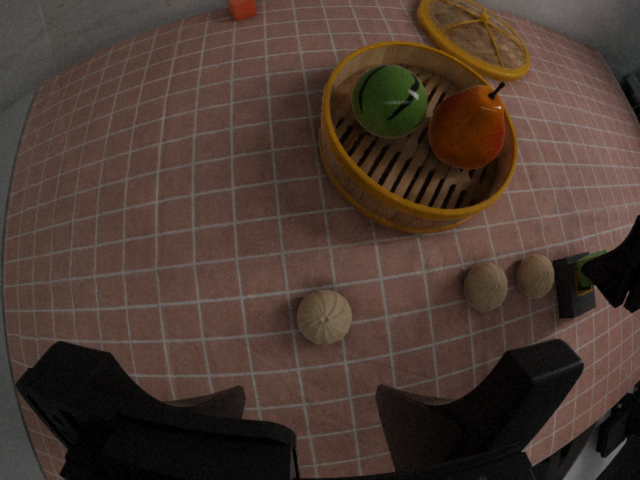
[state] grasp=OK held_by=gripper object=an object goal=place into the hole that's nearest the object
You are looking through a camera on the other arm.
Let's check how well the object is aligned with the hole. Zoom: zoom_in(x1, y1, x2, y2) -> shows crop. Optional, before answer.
zoom_in(540, 230, 640, 330)
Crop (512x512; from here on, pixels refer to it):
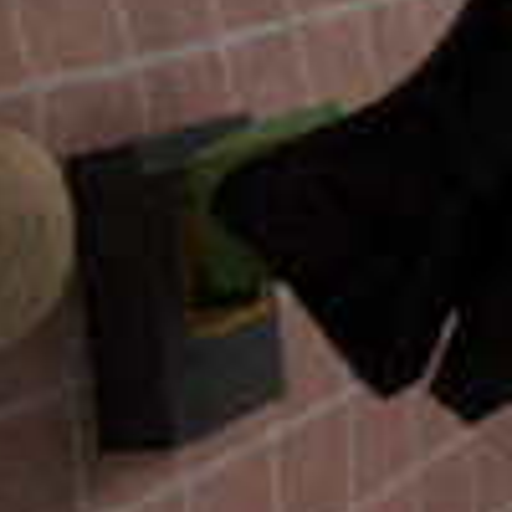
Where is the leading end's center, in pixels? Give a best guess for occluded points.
(231, 207)
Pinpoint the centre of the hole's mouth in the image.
(221, 249)
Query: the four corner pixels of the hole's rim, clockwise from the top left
(176, 193), (245, 170), (263, 303), (194, 332)
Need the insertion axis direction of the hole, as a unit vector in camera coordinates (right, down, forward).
[-0.03, 0.19, 0.98]
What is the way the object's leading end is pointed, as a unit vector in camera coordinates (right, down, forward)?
[-0.03, 0.20, 0.98]
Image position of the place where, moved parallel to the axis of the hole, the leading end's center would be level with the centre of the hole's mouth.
(210, 210)
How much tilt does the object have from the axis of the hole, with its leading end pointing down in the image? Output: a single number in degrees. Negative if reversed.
1
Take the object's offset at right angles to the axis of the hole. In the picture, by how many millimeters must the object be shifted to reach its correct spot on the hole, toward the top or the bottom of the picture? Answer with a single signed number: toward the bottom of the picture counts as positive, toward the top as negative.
+10.5 mm
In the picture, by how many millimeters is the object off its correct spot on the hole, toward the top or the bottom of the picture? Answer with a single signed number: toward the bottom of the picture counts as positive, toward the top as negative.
-10.5 mm
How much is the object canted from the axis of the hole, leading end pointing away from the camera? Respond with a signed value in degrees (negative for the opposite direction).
0
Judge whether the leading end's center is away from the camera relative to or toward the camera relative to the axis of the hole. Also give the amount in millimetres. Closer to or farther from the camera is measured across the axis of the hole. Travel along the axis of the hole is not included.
Can't tell exactly from this view: somewhere between 13.0 mm toward and 2.0 mm toward. I'd look again from closer, or from another side.
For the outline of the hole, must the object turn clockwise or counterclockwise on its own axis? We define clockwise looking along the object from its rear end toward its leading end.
Clockwise
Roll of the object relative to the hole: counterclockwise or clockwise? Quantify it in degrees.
8° counterclockwise
